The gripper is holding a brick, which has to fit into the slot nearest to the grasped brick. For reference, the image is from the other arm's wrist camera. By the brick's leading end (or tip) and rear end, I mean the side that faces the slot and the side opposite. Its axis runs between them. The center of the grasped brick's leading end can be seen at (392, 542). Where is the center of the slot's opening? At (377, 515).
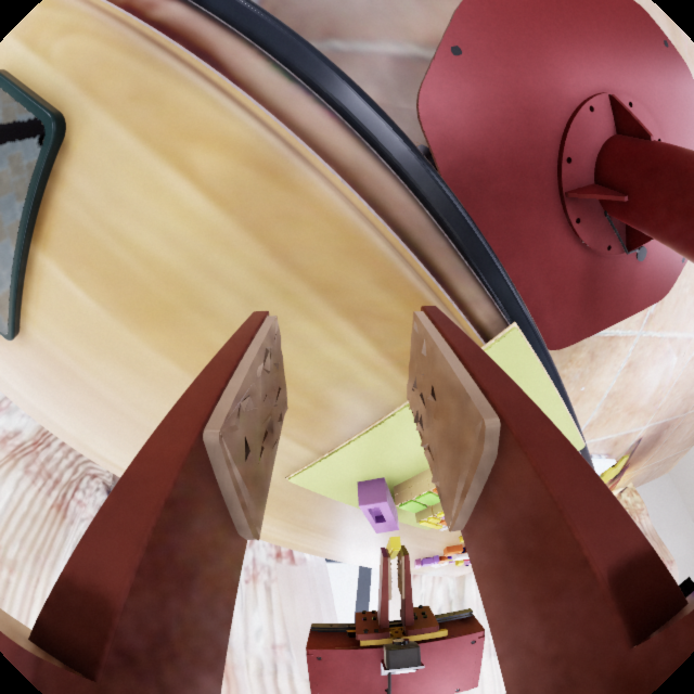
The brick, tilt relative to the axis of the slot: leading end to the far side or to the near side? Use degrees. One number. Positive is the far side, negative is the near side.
-1.3
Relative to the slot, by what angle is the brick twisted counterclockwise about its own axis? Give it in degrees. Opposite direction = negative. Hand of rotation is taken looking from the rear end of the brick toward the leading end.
-14.9
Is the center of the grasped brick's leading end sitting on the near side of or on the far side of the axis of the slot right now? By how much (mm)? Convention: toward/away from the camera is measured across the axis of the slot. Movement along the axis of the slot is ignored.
Unclear from this view: somewhere between 15.0 mm to the far side and 26.0 mm to the far side. I'd look again from closer, or from another side.
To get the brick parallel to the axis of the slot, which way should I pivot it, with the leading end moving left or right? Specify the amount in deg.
0.3 degrees left
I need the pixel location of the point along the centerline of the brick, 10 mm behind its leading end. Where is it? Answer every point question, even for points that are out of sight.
(393, 553)
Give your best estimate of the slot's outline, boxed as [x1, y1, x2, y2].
[367, 507, 386, 523]
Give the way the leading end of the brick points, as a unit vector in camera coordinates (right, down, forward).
[-0.03, -0.62, 0.79]
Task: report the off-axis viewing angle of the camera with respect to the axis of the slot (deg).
67.6
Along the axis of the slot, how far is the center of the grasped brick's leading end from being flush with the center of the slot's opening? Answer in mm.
18.1 mm
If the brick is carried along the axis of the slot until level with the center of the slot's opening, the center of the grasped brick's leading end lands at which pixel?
(390, 522)
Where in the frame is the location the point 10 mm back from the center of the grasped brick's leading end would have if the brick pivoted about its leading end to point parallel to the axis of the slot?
(393, 553)
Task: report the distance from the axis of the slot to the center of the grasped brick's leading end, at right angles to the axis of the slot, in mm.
21.2
